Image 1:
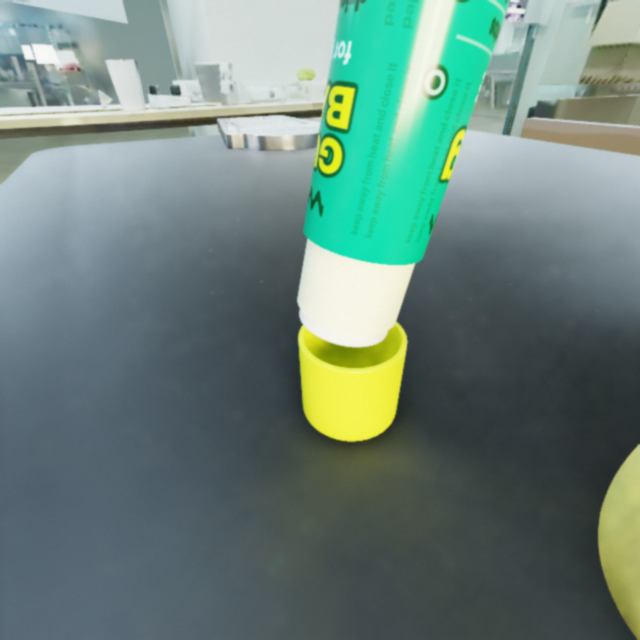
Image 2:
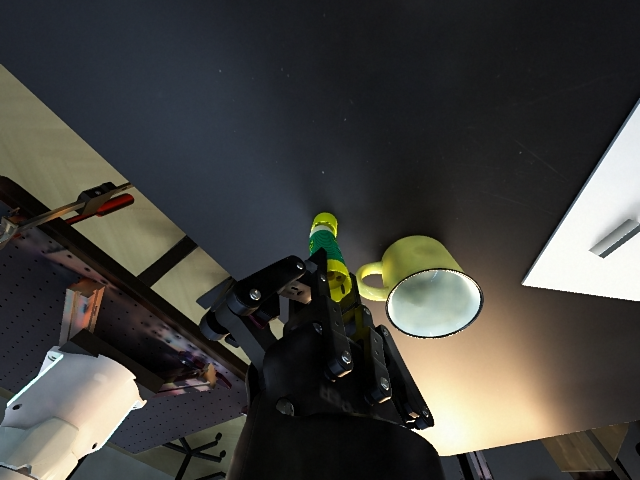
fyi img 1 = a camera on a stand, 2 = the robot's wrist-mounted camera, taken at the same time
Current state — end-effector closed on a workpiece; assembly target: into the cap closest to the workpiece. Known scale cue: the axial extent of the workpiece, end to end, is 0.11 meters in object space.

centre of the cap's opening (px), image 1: [352, 335]
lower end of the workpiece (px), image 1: [343, 322]
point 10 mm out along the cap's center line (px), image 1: [353, 305]
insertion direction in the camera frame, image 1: [0.01, 0.82, 0.57]
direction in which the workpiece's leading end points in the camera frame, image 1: [-0.18, 0.85, 0.50]
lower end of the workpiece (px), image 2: [321, 234]
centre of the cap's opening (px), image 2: [323, 232]
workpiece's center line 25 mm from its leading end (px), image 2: [322, 243]
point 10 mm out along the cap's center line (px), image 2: [322, 236]
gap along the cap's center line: 4.5 mm
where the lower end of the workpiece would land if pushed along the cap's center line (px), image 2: [321, 233]
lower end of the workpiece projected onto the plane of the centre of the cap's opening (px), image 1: [342, 335]
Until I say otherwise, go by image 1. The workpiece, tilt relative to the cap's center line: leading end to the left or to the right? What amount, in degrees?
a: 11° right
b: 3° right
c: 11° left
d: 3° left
c
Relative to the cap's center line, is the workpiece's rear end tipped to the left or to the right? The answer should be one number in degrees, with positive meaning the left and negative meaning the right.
-11
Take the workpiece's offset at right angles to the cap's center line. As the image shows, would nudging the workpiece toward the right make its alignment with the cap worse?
No
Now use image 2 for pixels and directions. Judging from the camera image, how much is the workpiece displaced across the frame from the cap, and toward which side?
2.5 mm toward the left
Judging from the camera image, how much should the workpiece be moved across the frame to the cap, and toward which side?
2.5 mm toward the right
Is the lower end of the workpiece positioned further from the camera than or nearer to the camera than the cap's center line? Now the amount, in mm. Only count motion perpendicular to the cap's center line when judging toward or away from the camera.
1.0 mm further
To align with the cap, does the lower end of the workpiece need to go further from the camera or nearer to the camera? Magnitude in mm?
1.0 mm nearer
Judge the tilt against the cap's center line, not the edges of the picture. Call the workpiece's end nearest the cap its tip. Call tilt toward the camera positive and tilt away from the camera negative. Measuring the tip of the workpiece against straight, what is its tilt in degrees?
-8°
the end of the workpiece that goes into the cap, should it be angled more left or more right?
right
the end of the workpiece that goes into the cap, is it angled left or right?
left
